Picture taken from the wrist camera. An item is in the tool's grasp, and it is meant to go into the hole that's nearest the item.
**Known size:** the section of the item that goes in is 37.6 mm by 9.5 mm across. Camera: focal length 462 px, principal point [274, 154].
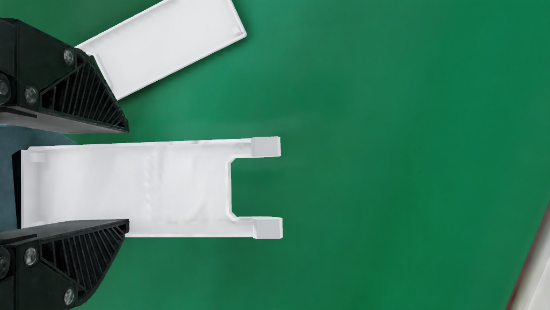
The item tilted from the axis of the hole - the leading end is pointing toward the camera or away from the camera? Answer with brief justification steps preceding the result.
Leading end at [28, 191]
50 mm back along its center line: [141, 189]
If it were straight, that would be at [144, 191]
The difference has a component of 2.8 px toward the camera
At about 0.96 px/mm, that's 2.8 / 0.96 = 2.9 mm
Its tail end leans asin(2.9 / 50) = 3° that way, so its leading end points away from the camera
Answer: away

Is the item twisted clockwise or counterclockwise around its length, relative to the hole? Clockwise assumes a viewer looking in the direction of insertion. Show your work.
Across its leading end, its midline runs from [28, 146] to [29, 237]
Matched to the hole, that would run from [24, 147] to [33, 236]
So it's rolled about 8° clockwise
Answer: clockwise

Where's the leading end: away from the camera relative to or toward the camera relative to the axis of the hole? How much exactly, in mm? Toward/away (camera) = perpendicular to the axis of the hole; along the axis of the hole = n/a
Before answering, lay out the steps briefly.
Leading end at [28, 191], hole at [24, 198]
Gap along the axis ≈ 0.7 mm
Pushed straight in, it lands at [27, 191]
Its miss has a component of 2.4 px away from the camera
Scale that way ≈ 1.53 px/mm
Offset = 2.4 / 1.53 = 1.6 mm
Answer: away, 1.6 mm

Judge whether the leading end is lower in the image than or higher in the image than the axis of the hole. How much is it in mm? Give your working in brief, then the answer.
Leading end at [28, 191], hole at [24, 198]
Gap along the axis ≈ 0.7 mm
Pushed straight in, it lands at [27, 191]
Its miss has a component of 6.1 px up in the image
Scale that way ≈ 2.42 px/mm
Offset = 6.1 / 2.42 = 2.5 mm
Answer: higher, 2.5 mm

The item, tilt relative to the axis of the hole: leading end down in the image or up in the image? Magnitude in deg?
down, 1°

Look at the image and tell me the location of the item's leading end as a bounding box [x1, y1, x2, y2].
[20, 147, 36, 237]

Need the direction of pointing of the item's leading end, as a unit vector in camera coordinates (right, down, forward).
[-0.99, 0.03, 0.16]
